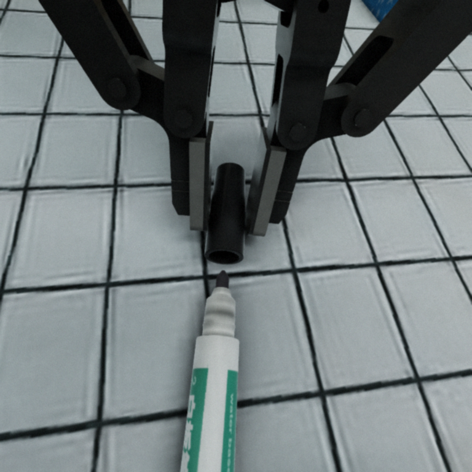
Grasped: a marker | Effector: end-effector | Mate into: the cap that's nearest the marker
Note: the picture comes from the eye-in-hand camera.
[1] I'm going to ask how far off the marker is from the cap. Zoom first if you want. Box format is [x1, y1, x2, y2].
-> [180, 230, 290, 340]
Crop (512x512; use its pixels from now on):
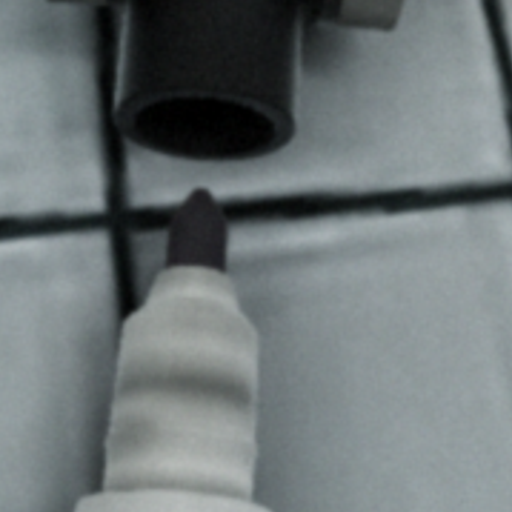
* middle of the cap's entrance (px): (204, 127)
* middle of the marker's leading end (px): (201, 189)
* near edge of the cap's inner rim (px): (207, 97)
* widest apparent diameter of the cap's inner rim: 142 px
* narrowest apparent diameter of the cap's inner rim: 57 px
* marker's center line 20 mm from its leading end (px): (182, 430)
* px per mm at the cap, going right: 11.7
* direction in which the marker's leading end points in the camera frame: [0.05, -0.86, 0.51]
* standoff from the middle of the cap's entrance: 0.0055 m
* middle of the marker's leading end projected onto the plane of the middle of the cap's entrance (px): (206, 129)

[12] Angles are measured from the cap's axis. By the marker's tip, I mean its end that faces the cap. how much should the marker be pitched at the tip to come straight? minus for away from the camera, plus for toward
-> +3°

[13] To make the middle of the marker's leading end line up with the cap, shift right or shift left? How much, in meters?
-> left, 0.0001 m
